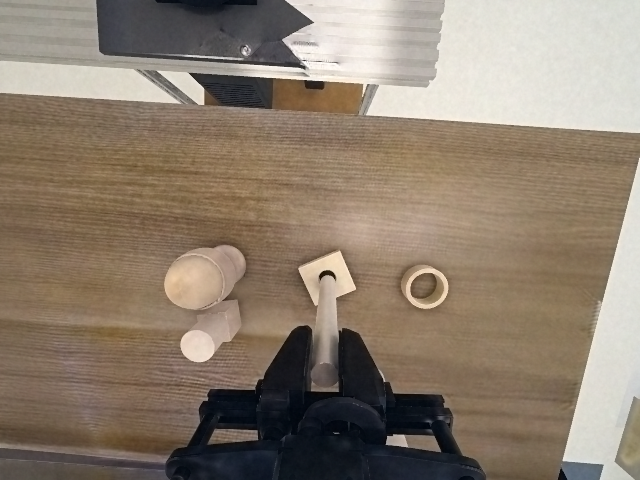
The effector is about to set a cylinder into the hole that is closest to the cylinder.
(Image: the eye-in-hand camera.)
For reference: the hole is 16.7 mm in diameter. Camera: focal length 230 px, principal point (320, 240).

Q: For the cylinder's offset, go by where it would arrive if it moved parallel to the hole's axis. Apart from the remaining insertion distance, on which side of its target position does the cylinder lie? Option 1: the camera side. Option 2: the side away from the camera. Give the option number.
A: 2

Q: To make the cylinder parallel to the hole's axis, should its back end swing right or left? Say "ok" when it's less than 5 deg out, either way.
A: ok
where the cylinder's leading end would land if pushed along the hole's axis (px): (327, 282)
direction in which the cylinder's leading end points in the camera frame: [0.03, -0.21, 0.98]

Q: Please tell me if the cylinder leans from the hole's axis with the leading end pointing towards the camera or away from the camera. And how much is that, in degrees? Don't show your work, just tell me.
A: 4 deg towards
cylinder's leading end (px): (327, 282)

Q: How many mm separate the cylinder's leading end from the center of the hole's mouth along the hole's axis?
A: Can't tell exactly from this far: roughly 0 to 9 mm. A closer look would settle it.
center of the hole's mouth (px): (327, 278)
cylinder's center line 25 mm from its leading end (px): (327, 293)
